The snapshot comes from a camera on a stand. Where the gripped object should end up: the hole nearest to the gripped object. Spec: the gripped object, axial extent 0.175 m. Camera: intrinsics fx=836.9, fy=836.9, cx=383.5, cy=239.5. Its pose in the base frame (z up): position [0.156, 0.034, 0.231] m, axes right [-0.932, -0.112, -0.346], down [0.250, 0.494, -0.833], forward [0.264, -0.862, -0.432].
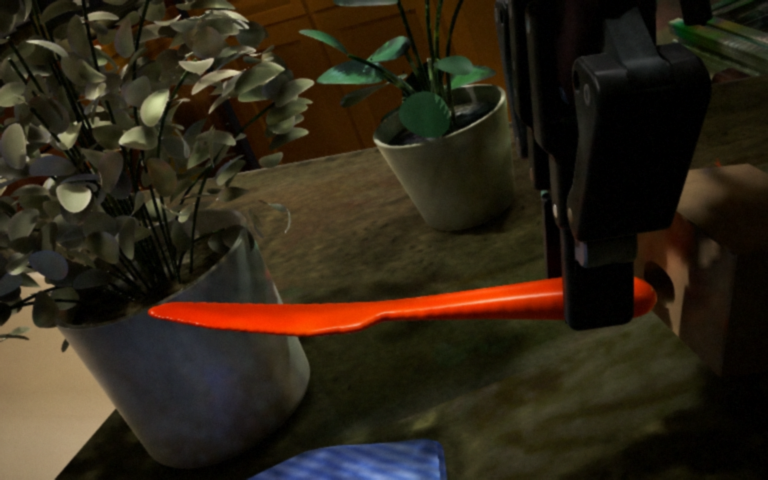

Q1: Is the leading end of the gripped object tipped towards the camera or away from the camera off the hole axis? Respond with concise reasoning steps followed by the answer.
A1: Leading end at [655, 294]
50 mm back along its center line: [513, 302]
If it were straight, that would be at [516, 312]
The difference has a component of 2.6 px away from the camera
At about 0.85 px/mm, that's 2.6 / 0.85 = 3.1 mm
Its back end leans asin(3.1 / 50) = 4° that way, so its leading end points towards the camera
Final answer: towards

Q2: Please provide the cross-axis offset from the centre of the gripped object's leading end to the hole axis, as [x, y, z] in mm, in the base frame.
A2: [-0.4, -1.8, 3.0]

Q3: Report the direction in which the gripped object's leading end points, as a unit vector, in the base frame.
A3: [-0.92, -0.20, -0.34]

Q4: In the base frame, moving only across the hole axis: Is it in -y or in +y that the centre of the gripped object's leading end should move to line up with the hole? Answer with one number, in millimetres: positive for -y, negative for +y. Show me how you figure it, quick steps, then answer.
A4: Move down in the image ≈ -3.5 mm, along [0.10, 0.56, -0.82]
Move away from the camera ≈ -0.2 mm, along [0.41, -0.78, -0.48]
y: -3.5 × 0.56 + -0.2 × -0.78 = -1.8 mm
Final answer: 1.8

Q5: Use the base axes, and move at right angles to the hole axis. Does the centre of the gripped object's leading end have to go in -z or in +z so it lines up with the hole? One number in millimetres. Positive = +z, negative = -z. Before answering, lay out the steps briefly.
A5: Move down in the image ≈ -3.5 mm, along [0.10, 0.56, -0.82]
Move away from the camera ≈ -0.2 mm, along [0.41, -0.78, -0.48]
z: -3.5 × -0.82 + -0.2 × -0.48 = 3.0 mm
Final answer: 3.0

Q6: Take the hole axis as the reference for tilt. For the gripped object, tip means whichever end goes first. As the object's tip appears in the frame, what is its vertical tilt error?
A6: Tip tilted down

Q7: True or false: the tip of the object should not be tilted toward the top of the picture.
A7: False

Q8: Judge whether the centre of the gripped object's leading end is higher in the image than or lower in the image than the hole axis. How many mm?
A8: lower, 3.5 mm

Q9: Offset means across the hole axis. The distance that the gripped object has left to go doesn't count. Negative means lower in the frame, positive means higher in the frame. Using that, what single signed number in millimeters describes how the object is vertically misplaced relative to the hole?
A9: -3.5 mm
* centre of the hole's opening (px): [658, 283]
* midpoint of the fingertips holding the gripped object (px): [588, 303]
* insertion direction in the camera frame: [0.98, -0.11, 0.15]
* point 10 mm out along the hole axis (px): [631, 287]
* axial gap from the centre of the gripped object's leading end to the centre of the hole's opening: 1.9 mm
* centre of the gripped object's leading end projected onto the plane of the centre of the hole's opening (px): [660, 293]
